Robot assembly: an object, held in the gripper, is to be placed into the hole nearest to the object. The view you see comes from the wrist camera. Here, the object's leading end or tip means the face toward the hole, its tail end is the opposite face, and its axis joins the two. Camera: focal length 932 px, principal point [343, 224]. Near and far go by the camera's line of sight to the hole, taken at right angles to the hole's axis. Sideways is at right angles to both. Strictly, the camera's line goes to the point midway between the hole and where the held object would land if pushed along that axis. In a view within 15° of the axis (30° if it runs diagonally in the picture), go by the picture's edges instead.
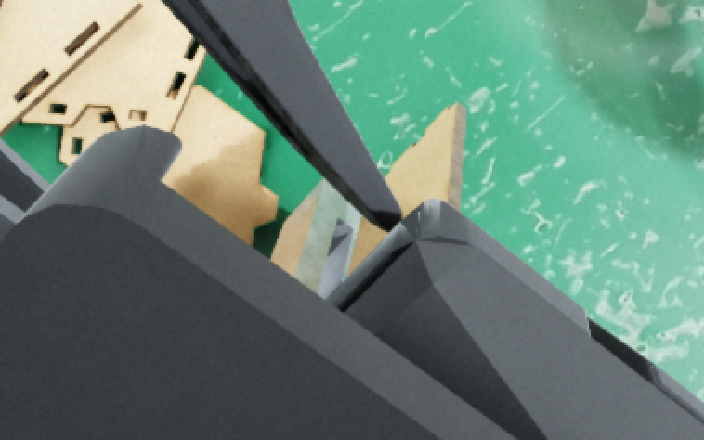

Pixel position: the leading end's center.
[356, 263]
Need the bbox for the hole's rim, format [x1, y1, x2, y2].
[294, 217, 353, 392]
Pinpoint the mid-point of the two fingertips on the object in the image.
[416, 239]
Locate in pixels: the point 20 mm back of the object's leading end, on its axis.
[419, 199]
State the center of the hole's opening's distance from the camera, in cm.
18.7 cm
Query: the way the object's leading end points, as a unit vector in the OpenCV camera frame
[-0.61, 0.64, 0.48]
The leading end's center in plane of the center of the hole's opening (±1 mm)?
no
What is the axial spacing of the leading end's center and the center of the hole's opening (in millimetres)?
5.6
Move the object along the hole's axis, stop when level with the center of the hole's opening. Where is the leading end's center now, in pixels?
[339, 280]
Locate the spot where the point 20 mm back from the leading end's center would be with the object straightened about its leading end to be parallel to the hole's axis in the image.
[420, 196]
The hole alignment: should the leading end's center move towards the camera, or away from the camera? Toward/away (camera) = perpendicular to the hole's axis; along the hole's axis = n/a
towards
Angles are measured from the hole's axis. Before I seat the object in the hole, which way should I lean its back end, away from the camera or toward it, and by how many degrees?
Away from the camera, by 3 degrees.
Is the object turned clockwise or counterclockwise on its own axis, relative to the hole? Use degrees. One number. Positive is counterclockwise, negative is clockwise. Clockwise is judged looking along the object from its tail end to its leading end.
1
